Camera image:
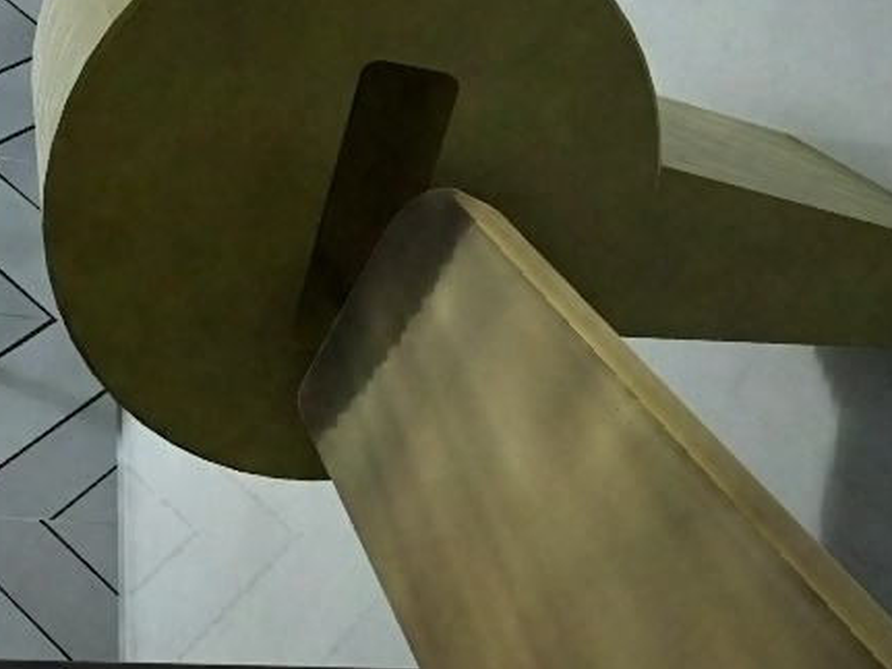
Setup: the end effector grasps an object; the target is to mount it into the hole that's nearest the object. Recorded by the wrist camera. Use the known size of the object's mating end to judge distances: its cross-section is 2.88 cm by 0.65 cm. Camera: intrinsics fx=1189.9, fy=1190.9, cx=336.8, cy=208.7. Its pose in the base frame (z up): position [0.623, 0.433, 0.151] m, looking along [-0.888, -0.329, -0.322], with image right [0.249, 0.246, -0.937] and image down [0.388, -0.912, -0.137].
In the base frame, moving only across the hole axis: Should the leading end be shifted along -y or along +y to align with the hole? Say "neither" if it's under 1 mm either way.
+y
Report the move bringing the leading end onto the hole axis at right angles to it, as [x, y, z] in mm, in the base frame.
[0.0, 5.9, 1.3]
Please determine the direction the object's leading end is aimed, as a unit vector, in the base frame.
[-1.00, -0.04, -0.04]
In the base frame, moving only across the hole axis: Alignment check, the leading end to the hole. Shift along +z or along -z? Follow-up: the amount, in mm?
1.3 mm +z
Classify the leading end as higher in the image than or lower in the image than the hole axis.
Lower
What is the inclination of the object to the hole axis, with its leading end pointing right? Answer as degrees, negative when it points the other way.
2
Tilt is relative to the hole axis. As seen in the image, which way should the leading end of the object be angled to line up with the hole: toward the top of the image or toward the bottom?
top
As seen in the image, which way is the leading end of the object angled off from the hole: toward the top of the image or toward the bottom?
bottom
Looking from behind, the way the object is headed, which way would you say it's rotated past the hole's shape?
Clockwise.
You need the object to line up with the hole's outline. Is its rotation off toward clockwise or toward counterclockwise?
It's off toward clockwise.
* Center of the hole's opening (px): [372, 215]
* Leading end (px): [380, 285]
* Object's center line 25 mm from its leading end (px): [456, 404]
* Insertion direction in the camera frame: [-0.25, -0.39, 0.89]
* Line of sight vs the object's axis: 29°
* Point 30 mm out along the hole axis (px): [471, 358]
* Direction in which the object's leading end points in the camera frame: [-0.22, -0.35, 0.91]
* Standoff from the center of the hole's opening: 4.2 mm
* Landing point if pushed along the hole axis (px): [369, 267]
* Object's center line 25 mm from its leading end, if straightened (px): [462, 415]
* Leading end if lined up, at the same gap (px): [383, 232]
